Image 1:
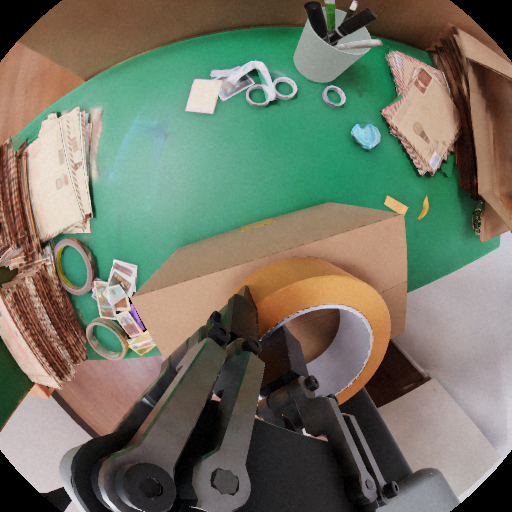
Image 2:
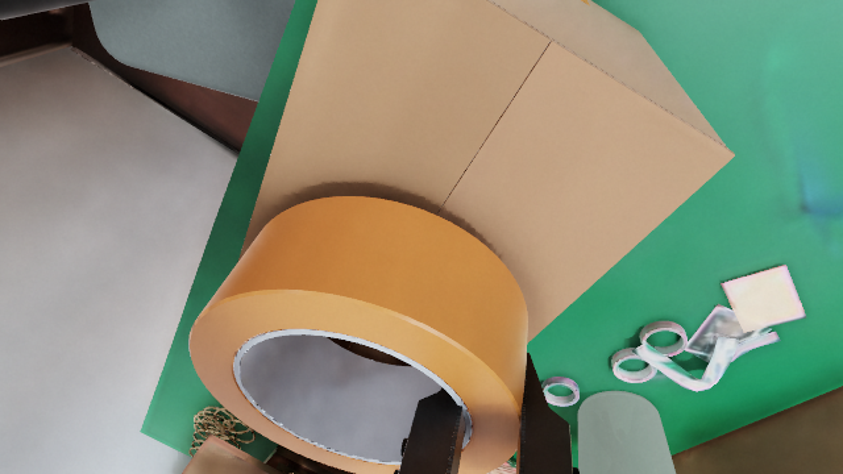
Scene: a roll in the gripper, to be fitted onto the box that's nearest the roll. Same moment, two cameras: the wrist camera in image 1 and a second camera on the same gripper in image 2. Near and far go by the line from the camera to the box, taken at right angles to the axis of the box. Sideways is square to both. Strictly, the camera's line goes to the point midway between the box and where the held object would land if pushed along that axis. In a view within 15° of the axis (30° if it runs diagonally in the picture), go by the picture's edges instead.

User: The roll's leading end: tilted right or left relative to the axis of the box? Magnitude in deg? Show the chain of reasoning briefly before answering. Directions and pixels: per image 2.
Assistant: Leading end at [384, 309]
30 mm back along its center line: [361, 375]
If it were straight, that would be at [360, 370]
The difference has a component of 3.0 px right
At about 2.89 px/mm, that's 3.0 / 2.89 = 1.0 mm
Its back end leans asin(1.0 / 30) = 2° that way, so its leading end points left
Answer: Left, 2°
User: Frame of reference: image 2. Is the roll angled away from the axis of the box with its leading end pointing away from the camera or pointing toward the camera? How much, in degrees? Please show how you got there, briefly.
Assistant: Leading end at [384, 309]
30 mm back along its center line: [361, 375]
If it were straight, that would be at [360, 370]
The difference has a component of 4.2 px away from the camera
At about 1.7 px/mm, that's 4.2 / 1.7 = 2.5 mm
Its back end leans asin(2.5 / 30) = 5° that way, so its leading end points toward the camera
Answer: Toward, 5°
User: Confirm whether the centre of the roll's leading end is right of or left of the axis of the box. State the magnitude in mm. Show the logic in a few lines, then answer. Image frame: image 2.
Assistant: Leading end at [384, 309], box at [385, 292]
Gap along the axis ≈ 8.4 mm
Pushed straight on, it lands at [390, 295]
Its miss has a component of 5.6 px right
Scale that way ≈ 2.43 px/mm
Offset = 5.6 / 2.43 = 2.3 mm
Answer: Right, 2.3 mm
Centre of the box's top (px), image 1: [292, 326]
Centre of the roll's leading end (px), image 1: [294, 330]
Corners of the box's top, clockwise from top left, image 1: [129, 297], [404, 213], [404, 331], [194, 400]
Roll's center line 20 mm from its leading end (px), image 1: [303, 345]
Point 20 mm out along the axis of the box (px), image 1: [298, 342]
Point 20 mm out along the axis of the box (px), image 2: [370, 328]
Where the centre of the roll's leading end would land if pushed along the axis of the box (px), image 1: [291, 324]
